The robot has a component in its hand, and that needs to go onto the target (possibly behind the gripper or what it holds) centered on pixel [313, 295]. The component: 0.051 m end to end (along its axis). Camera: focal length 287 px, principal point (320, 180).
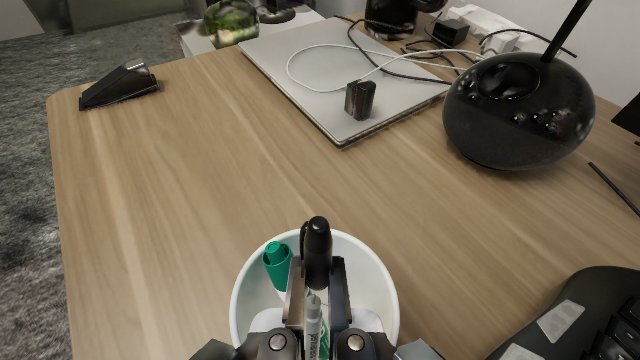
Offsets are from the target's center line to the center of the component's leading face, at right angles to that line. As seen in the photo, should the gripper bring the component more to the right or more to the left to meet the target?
It should bring it more to the left.
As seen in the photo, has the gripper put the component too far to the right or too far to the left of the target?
It has put it too far to the right.
